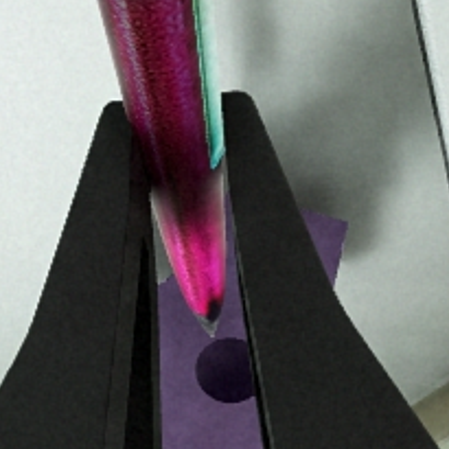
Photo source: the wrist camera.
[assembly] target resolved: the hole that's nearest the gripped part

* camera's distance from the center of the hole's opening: 19.0 cm
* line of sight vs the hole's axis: 26 degrees
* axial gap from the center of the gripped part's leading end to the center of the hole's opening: 7.1 mm
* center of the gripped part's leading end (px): (212, 334)

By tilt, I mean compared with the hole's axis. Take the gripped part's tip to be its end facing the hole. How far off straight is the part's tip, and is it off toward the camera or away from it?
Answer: 12°, away from the camera

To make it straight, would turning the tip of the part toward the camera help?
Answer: Yes
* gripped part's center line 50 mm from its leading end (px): (193, 230)
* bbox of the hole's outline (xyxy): [195, 337, 265, 403]

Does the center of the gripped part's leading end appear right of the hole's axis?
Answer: no
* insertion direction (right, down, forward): [-0.06, 0.66, 0.74]

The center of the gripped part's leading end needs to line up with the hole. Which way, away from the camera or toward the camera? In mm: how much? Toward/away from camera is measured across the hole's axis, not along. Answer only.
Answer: toward, 3.4 mm

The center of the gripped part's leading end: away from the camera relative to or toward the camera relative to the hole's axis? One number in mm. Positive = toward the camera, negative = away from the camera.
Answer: -3.4
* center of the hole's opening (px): (230, 369)
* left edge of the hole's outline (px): (195, 366)
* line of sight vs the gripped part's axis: 17 degrees
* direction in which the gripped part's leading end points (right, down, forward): [0.02, 0.50, 0.86]

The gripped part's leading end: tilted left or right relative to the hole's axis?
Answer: right
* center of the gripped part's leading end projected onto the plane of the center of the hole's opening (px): (210, 351)
